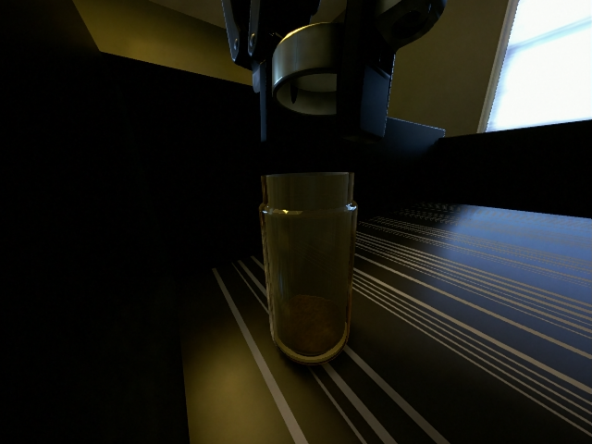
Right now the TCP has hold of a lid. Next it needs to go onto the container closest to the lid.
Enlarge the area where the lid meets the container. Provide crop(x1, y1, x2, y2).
crop(190, 40, 450, 300)
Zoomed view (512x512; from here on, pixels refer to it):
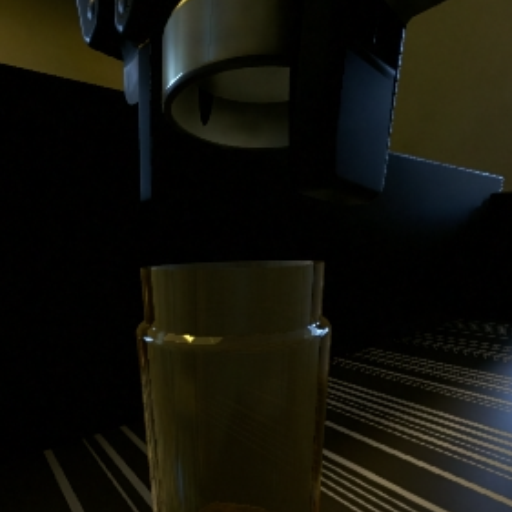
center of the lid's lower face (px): (262, 118)
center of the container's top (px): (231, 315)
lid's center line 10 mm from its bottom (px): (265, 66)
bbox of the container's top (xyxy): [138, 302, 328, 338]
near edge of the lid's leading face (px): (268, 59)
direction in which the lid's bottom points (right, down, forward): [-0.04, 0.97, 0.23]
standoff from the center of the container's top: 42 mm
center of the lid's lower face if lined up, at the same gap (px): (228, 99)
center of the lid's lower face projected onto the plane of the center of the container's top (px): (260, 307)
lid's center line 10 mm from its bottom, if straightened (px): (262, 64)

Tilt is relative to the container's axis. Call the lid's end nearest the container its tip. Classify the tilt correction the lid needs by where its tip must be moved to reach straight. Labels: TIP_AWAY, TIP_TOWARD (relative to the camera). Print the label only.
TIP_AWAY

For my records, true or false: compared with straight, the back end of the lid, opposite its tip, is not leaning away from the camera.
False

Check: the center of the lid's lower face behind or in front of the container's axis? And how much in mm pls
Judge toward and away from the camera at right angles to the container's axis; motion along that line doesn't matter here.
12 mm behind

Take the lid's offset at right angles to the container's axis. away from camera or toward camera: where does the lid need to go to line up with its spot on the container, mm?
toward camera, 12 mm

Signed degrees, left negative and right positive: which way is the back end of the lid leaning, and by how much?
+4°

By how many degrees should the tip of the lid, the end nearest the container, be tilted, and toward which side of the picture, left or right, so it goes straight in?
4° to the right

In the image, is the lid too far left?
No

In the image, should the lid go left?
Yes
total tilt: 6°
